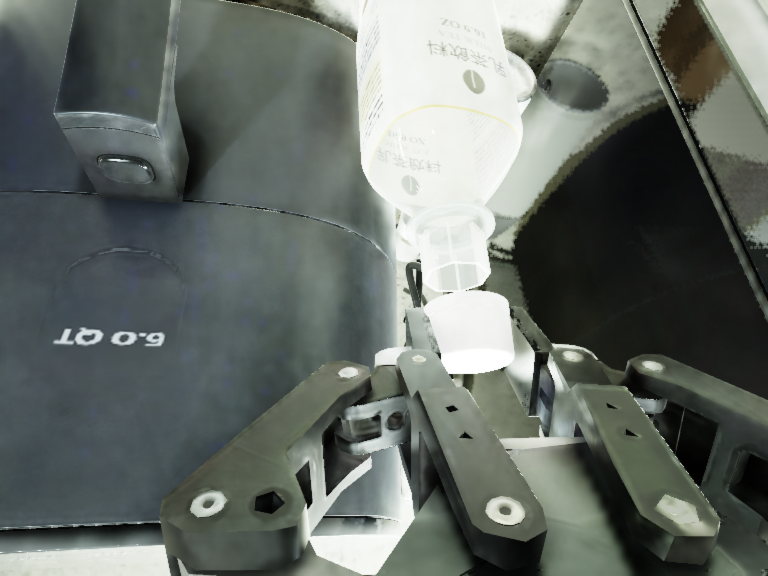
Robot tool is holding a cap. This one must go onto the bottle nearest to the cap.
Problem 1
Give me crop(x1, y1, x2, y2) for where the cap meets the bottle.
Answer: crop(380, 230, 550, 400)
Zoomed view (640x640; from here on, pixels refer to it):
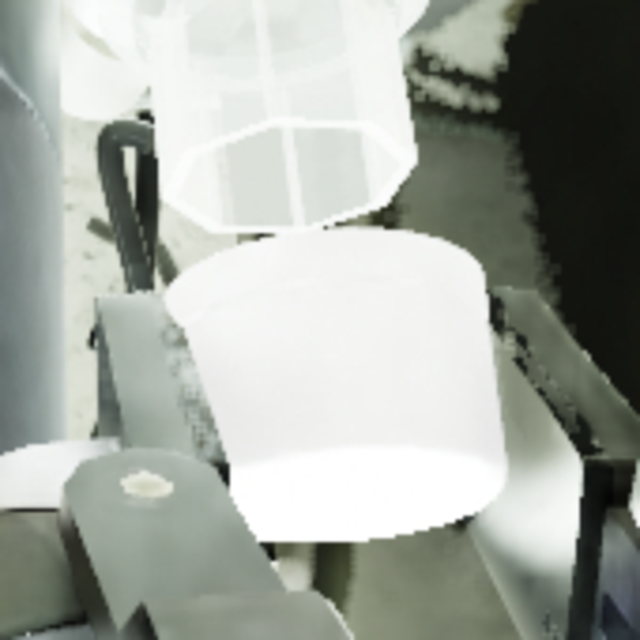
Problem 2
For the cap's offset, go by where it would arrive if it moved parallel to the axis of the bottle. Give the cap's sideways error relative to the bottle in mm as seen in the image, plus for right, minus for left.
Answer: +2 mm
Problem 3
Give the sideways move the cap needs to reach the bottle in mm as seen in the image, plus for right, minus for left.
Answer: -2 mm
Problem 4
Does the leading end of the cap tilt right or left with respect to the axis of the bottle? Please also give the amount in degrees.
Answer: Right, 2 degrees
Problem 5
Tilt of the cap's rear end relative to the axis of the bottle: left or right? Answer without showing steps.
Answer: Left
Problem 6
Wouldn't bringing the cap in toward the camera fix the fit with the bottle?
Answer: Yes
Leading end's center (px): x=321, y=294
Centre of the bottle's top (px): x=287, y=180
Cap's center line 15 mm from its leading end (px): x=337, y=450
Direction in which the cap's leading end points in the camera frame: [-0.02, -0.90, 0.43]
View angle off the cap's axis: 67 degrees
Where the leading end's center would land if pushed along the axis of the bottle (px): x=307, y=190
